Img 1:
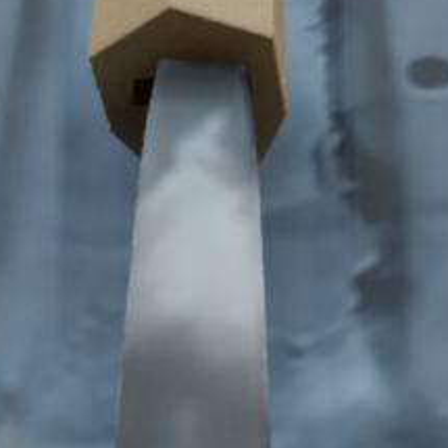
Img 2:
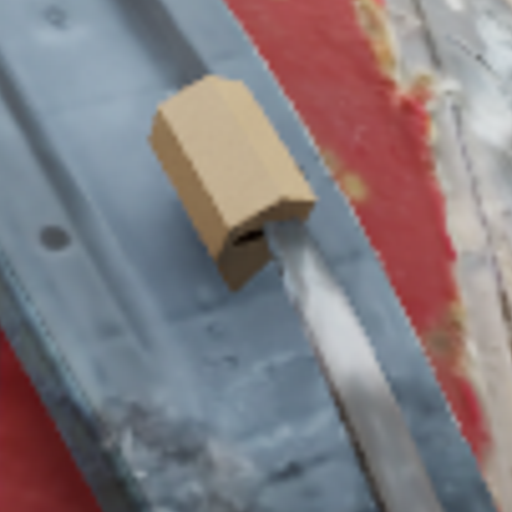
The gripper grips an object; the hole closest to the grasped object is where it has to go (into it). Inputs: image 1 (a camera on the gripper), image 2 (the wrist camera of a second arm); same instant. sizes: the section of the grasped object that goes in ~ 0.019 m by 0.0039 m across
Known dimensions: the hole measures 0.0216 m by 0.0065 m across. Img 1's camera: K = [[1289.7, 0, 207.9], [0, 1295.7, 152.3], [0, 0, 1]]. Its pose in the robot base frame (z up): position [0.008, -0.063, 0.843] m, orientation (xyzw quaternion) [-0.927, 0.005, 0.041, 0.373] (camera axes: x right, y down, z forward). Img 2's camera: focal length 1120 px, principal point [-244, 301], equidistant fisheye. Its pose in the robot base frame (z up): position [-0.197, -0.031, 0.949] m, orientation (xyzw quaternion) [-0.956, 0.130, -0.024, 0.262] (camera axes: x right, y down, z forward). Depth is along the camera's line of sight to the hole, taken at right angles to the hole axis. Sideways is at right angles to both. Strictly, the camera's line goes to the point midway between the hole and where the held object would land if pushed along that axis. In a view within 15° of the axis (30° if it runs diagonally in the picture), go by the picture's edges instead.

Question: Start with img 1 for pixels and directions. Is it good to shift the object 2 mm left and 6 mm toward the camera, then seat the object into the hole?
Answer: Not yet. That move goes the wrong way. Swing the object's tail end 5° toward the camera, pivoting on its leading end. Twist it 16° counterclockwise, as seen from its tail end. Shift the object 2 mm left and 6 mm away from the camera. Then guide it straight in.
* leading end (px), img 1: [202, 66]
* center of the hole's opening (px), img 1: [189, 87]
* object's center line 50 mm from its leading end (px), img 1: [194, 323]
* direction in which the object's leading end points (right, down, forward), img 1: [0.02, -0.78, 0.62]
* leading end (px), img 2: [280, 221]
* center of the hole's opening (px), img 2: [266, 231]
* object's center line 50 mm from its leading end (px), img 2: [351, 372]
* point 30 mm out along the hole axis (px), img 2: [312, 315]
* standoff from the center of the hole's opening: 1 mm
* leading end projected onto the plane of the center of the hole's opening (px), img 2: [279, 219]
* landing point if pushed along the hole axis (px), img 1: [202, 64]
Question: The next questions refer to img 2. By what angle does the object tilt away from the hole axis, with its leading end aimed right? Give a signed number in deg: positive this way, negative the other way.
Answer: 3
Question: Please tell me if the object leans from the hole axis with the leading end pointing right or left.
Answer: right
